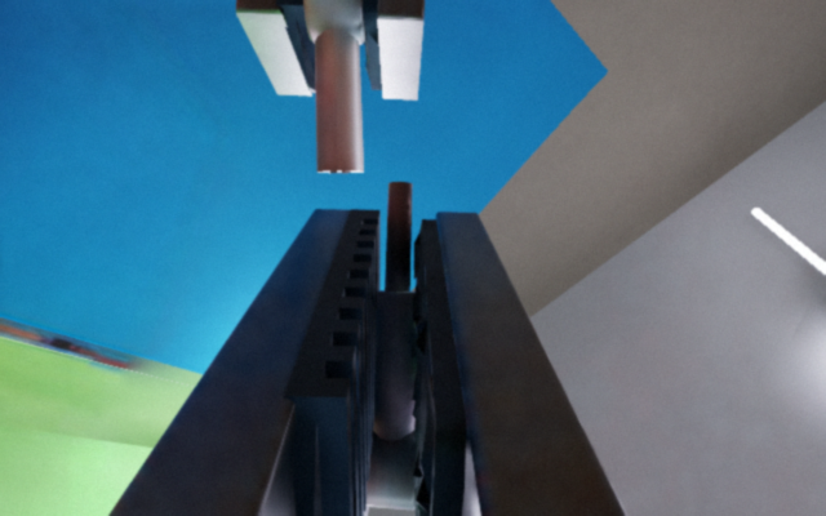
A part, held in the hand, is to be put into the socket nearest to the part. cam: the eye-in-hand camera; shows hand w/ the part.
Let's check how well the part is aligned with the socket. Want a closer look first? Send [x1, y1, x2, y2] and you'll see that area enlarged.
[240, 110, 530, 400]
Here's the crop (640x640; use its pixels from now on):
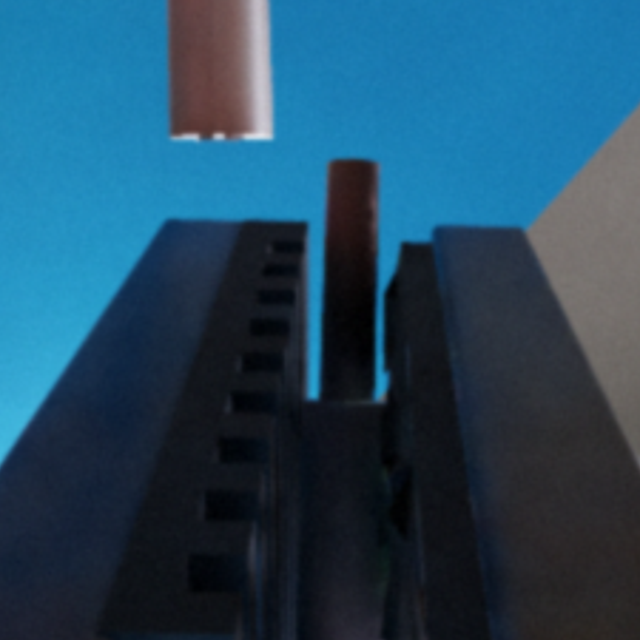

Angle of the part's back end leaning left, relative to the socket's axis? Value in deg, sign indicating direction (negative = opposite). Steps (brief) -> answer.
Leading end at (353, 158)
20 mm back along its center line: (344, 486)
If it were straight, that would be at (343, 480)
The difference has a component of 0.6 px left
At about 16.2 px/mm, that's 0.6 / 16.2 = 0.0 mm
Its back end leans asin(0.0 / 20) = 0° that way
Answer: 0

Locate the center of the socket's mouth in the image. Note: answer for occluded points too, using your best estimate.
(222, 135)

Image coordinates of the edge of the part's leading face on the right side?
(380, 159)

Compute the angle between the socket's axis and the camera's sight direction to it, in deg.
85 deg

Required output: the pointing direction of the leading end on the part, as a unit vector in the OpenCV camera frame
[0.03, -1.00, 0.03]

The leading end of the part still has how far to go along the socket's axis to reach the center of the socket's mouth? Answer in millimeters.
1.3 mm

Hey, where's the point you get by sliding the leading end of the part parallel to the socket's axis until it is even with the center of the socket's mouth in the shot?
(354, 137)
